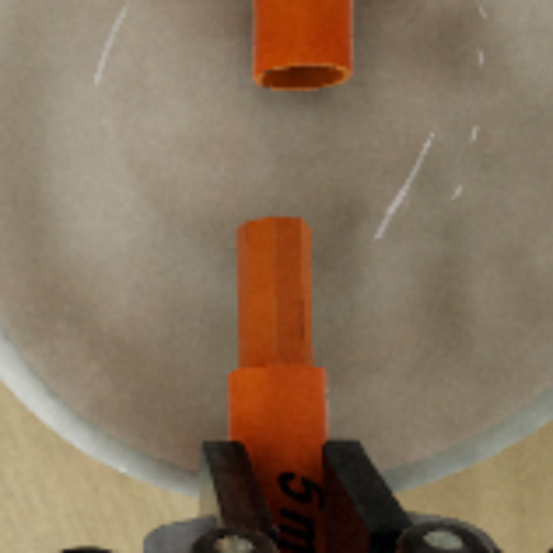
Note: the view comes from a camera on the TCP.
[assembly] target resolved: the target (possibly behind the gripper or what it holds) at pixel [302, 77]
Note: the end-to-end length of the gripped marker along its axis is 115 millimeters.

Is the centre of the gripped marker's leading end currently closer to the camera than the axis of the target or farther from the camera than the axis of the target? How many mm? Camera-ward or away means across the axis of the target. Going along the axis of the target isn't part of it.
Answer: Can't tell exactly from this view: probably between 0.0 mm and 10.0 mm farther. I'd look again from closer, or from another side.
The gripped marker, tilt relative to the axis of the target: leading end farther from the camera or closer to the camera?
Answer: Farther
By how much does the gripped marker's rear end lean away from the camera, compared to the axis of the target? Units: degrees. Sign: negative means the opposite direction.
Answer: -11
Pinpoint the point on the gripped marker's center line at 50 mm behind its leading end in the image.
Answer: (279, 498)
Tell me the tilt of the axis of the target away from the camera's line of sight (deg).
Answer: 75 degrees
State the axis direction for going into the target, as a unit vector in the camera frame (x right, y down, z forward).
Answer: [-0.02, -0.99, -0.12]
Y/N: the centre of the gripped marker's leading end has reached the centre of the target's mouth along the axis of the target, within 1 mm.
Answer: No
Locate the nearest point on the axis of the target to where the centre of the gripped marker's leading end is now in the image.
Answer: (302, 225)
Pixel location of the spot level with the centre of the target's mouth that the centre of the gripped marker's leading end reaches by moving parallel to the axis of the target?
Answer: (272, 82)
